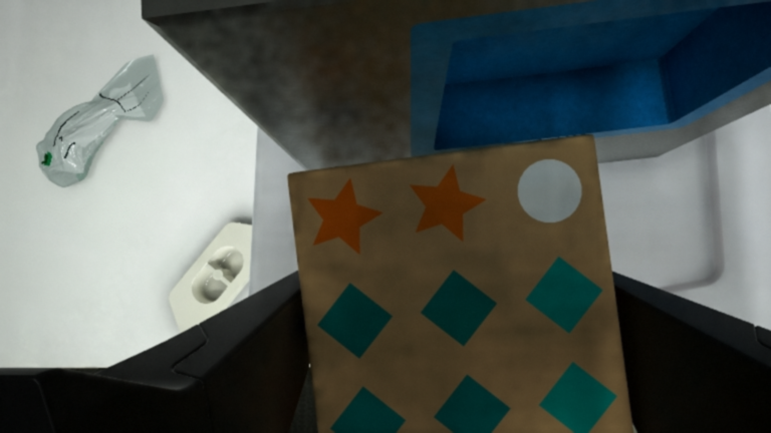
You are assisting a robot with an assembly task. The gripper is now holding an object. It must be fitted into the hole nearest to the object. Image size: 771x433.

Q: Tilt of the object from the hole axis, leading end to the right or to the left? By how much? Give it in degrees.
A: 0°
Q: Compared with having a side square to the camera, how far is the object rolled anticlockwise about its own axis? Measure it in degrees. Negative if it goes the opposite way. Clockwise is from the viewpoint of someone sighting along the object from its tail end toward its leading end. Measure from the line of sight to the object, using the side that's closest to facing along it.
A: -4
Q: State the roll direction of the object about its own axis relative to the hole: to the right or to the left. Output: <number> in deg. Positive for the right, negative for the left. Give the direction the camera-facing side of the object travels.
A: 1
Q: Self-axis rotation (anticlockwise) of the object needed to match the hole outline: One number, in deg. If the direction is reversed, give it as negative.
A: 1
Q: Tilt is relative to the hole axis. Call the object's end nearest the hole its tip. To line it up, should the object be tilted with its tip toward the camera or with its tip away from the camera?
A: Tilt it 6° with its tip away from the camera.
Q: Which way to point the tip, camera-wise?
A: Away from the camera.
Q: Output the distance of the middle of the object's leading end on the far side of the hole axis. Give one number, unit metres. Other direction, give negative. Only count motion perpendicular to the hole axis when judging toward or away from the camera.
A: 0.0167
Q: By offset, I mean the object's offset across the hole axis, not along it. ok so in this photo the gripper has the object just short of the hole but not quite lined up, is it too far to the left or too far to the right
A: too far to the left
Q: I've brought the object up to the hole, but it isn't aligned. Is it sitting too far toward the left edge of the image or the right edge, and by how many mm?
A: The left edge, 35.9 mm
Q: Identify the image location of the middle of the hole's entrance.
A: [593, 95]
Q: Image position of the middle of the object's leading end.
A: [430, 168]
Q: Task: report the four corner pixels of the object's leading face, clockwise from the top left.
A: [284, 168], [597, 129], [519, 167], [330, 190]
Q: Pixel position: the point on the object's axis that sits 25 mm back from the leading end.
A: [442, 269]
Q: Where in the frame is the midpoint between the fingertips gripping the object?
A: [440, 292]
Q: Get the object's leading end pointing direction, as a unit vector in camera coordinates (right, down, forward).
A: [-0.12, -0.99, 0.02]
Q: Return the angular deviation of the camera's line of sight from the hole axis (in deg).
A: 73
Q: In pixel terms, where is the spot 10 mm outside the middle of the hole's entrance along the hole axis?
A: [601, 145]
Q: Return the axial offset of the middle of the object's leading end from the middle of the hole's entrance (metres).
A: 0.0057
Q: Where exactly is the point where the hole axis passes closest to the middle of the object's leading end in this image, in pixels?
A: [598, 123]
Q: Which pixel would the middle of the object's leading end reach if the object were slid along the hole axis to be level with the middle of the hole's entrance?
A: [427, 145]
